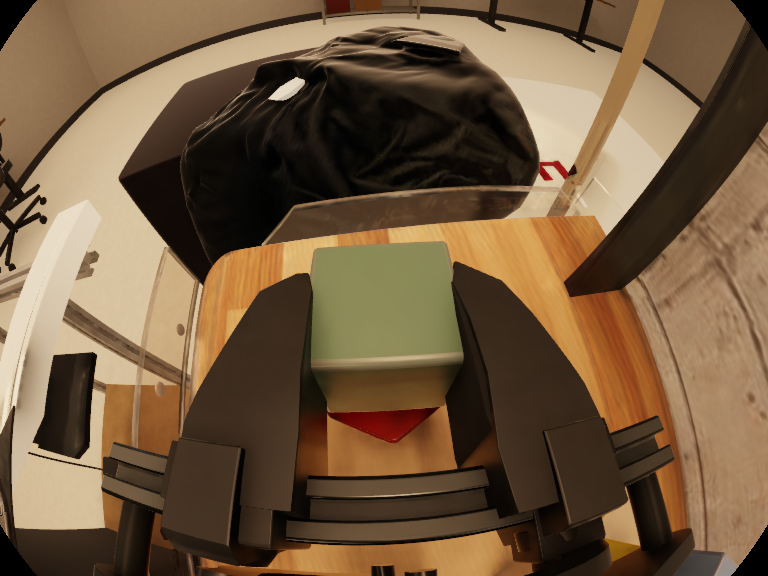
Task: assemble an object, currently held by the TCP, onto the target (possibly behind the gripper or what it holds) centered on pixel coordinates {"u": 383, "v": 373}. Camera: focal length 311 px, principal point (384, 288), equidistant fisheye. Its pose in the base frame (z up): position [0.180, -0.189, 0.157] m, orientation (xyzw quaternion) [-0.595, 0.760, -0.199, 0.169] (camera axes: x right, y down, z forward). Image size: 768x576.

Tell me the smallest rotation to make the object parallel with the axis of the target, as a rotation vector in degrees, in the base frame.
[-1, -8, 0]

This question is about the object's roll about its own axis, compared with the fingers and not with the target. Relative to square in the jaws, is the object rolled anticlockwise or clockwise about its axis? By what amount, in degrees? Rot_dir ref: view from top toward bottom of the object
0°

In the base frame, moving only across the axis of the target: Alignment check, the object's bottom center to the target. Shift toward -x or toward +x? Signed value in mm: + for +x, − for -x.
0

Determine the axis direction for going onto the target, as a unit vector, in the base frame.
[0.00, 0.00, -1.00]

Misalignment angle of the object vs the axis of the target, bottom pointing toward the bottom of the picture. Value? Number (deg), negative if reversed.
8
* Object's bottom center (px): (384, 359)
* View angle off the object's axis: 25°
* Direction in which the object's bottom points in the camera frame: [0.03, 0.62, 0.78]

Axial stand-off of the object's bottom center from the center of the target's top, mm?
Hard to tell when looking along the axis: about 11 to 22 mm. A look from the side would help.
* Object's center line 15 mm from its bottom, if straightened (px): (383, 338)
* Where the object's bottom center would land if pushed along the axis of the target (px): (385, 372)
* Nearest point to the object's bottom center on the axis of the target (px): (382, 360)
